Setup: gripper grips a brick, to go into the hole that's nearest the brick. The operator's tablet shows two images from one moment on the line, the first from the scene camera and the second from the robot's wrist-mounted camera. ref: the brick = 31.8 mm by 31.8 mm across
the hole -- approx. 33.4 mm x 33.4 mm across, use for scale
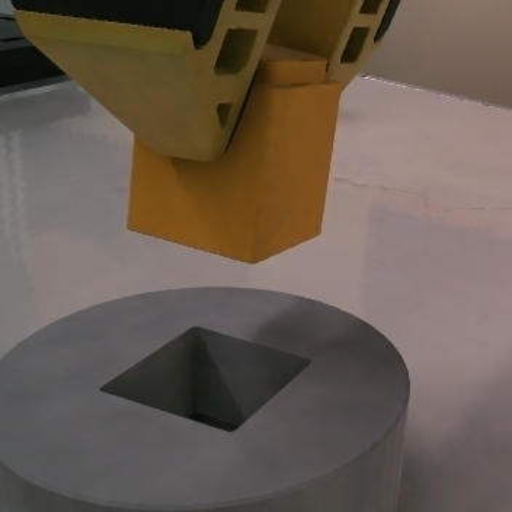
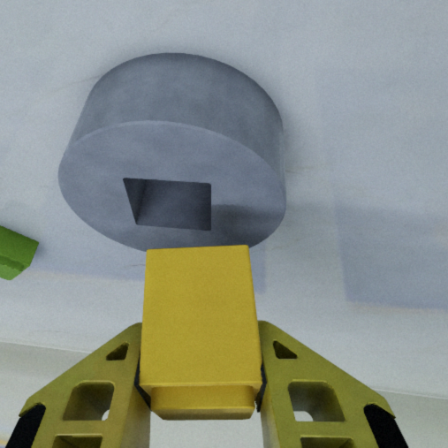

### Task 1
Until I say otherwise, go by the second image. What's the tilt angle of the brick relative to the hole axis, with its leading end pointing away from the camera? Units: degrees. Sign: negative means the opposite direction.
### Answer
0

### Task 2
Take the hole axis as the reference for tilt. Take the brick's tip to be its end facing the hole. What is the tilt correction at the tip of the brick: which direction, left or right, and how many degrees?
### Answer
Right, 8°

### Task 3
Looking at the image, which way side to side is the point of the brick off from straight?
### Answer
Left

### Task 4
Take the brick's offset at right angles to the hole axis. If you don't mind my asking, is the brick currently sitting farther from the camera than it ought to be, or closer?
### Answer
closer

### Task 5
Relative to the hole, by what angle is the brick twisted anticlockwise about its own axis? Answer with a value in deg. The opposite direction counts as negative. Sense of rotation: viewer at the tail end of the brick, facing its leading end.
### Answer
2

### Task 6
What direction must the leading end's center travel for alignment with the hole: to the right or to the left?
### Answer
Left

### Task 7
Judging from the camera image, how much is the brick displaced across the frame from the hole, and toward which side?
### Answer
14 mm toward the right

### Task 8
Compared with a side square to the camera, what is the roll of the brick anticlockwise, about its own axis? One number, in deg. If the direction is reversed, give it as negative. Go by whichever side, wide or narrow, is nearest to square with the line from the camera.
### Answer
2

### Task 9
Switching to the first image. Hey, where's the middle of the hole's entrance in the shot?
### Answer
[211, 374]

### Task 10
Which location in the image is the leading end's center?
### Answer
[229, 231]

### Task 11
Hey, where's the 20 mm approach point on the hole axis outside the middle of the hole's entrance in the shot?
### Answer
[212, 297]

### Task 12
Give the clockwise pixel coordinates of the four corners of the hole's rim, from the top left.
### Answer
[96, 389], [194, 325], [314, 360], [232, 433]

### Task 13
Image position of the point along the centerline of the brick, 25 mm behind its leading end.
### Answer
[241, 127]

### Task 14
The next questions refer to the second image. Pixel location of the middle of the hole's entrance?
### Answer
[169, 206]

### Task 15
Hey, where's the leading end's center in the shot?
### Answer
[199, 268]

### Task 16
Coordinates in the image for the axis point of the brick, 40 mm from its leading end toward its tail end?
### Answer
[203, 400]

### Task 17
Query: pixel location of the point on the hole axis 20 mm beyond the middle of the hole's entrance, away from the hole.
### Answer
[162, 250]

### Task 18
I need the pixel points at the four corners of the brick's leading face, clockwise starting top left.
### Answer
[145, 248], [248, 244], [244, 284], [159, 288]

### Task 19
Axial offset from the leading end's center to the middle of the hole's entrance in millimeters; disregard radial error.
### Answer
29 mm

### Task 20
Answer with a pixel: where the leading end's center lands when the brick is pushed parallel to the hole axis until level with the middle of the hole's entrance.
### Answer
[207, 199]

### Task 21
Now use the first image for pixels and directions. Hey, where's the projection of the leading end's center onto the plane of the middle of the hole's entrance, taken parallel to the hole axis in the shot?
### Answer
[227, 338]

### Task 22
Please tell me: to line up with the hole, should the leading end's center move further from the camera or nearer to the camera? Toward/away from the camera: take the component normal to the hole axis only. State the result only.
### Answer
Nearer
